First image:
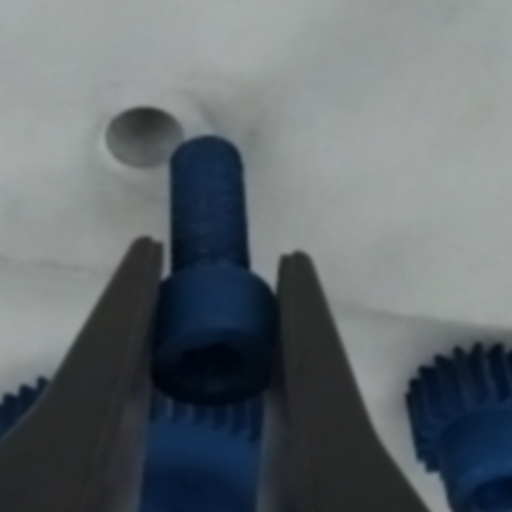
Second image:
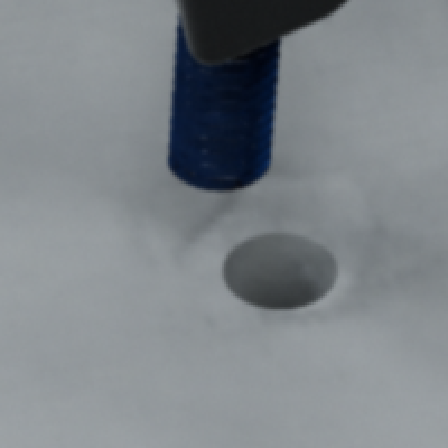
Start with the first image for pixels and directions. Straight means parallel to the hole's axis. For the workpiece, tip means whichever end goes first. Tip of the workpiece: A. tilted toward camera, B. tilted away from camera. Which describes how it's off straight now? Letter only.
A
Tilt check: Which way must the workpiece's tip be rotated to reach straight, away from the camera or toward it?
The tip must be rotated 4° away from the camera.
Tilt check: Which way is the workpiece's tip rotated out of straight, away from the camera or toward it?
The tip is rotated 4° toward the camera.
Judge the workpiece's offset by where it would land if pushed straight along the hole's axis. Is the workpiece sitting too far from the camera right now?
No
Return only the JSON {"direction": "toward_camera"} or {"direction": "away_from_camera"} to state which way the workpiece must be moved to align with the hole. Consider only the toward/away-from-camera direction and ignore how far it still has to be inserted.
{"direction": "away_from_camera"}
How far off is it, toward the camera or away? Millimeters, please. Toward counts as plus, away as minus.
+2.0 mm
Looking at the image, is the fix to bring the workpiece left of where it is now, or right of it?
The fix is to bring it left.
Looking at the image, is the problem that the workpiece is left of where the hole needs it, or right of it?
It's right of it.
